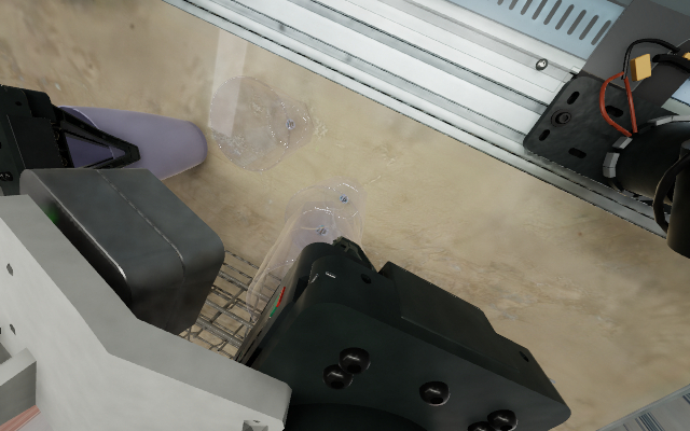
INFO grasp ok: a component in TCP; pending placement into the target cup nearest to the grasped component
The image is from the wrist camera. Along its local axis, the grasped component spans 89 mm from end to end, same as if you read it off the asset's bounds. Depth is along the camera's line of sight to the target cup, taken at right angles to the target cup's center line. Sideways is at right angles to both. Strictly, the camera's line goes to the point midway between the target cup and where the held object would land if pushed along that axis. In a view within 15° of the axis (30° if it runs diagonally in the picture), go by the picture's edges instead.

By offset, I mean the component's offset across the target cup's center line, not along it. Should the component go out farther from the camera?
Yes
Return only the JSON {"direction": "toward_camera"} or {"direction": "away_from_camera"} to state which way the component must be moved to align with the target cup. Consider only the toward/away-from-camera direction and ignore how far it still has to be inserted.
{"direction": "away_from_camera"}
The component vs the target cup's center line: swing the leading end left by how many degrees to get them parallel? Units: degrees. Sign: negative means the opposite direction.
-17.8
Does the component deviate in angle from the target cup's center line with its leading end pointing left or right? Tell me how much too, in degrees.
Left, 17.8°
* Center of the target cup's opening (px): [321, 225]
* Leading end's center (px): [322, 228]
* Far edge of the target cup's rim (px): [302, 250]
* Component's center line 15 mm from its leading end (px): [321, 238]
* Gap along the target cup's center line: 12.2 mm
